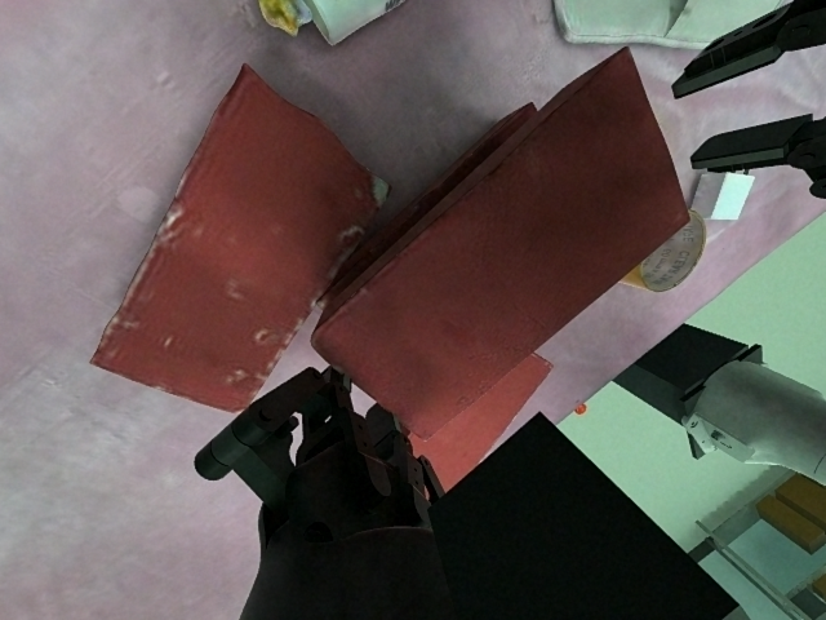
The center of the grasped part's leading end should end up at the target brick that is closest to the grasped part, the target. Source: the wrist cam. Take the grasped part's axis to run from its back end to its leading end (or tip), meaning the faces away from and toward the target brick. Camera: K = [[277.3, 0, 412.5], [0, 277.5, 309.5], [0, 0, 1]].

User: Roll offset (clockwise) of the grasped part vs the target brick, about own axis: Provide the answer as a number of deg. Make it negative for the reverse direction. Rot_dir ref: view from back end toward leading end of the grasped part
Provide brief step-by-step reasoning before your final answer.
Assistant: Across its leading end, its midline runs from [370, 360] to [598, 157]
Matched to the target brick, that would run from [367, 358] to [599, 160]
So it's rolled about 1° counterclockwise
Final answer: -1
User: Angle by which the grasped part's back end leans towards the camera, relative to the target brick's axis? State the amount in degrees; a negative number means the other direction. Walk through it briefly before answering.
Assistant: Leading end at [479, 263]
50 mm back along its center line: [510, 276]
If it were straight, that would be at [514, 278]
The difference has a component of 4.7 px towards the camera
At about 1.32 px/mm, that's 4.7 / 1.32 = 3.6 mm
Its back end leans asin(3.6 / 50) = 4° that way, so its leading end points away from the camera
Final answer: +4
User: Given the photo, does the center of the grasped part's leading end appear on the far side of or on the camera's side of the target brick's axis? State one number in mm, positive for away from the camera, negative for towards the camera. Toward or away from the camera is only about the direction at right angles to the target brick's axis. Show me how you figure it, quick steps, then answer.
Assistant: Leading end at [479, 263], target brick at [460, 257]
Gap along the axis ≈ 25.3 mm
Pushed straight on, it lands at [465, 258]
Its miss has a component of 5.9 px away from the camera
Scale that way ≈ 1.02 px/mm
Offset = 5.9 / 1.02 = 5.8 mm
Final answer: +5.8
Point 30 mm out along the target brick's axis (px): [475, 263]
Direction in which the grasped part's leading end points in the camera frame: [-0.18, -0.32, 0.93]
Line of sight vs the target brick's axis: 25°
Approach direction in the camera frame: [-0.24, -0.34, 0.91]
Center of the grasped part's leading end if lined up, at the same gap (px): [472, 262]
